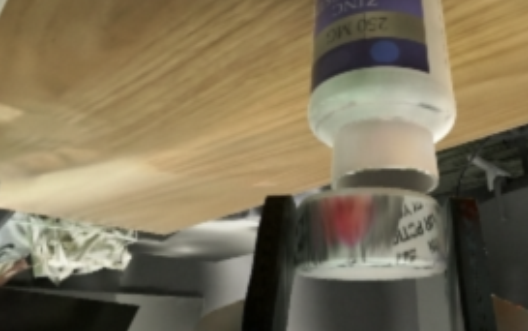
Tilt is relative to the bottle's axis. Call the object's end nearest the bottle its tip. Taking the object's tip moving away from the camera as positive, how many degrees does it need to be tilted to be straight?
4°

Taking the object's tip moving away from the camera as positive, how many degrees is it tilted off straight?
-4°

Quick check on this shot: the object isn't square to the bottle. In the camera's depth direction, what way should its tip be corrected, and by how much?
Away from the camera, 4°

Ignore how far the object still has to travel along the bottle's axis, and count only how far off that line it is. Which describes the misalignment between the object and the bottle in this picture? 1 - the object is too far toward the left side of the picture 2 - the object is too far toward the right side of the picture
1

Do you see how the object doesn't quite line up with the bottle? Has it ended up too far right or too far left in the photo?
It's ended up too far left.

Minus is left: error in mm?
-4.7 mm
